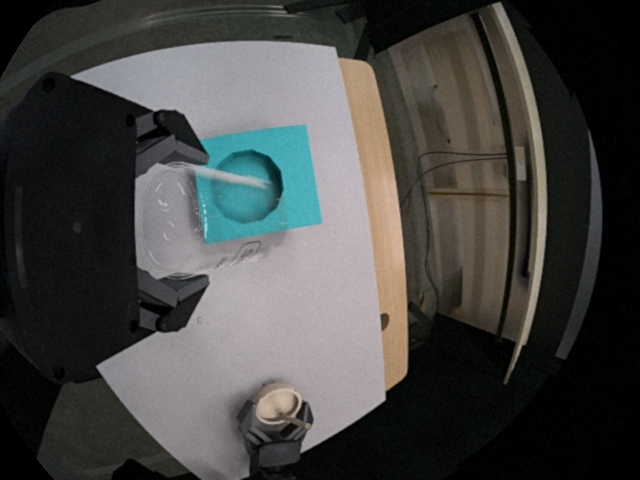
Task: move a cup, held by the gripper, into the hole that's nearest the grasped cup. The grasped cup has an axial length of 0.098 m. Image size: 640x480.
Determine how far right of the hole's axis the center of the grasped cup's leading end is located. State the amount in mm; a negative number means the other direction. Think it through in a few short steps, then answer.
Leading end at (251, 219), hole at (246, 185)
Gap along the axis ≈ 25.3 mm
Pushed straight in, it lands at (252, 219)
Its miss has a component of 6.4 px right
Scale that way ≈ 0.98 px/mm
Offset = 6.4 / 0.98 = 6.5 mm
=> 6.5

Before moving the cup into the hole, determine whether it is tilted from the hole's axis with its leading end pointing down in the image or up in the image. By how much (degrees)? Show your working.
Leading end at (251, 219)
50 mm back along its center line: (214, 219)
If it were straight, that would be at (248, 218)
The difference has a component of 1.1 px down in the image
At about 1.39 px/mm, that's 1.1 / 1.39 = 0.8 mm
Its tail end leans asin(0.8 / 50) = 1° that way, so its leading end points up in the image
=> up, 1 deg

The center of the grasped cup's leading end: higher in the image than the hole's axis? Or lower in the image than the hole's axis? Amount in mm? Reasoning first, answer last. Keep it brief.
Leading end at (251, 219), hole at (246, 185)
Gap along the axis ≈ 25.3 mm
Pushed straight in, it lands at (252, 219)
Its miss has a component of 34.3 px down in the image
Scale that way ≈ 0.98 px/mm
Offset = 34.3 / 0.98 = 35.0 mm
=> lower, 35.0 mm
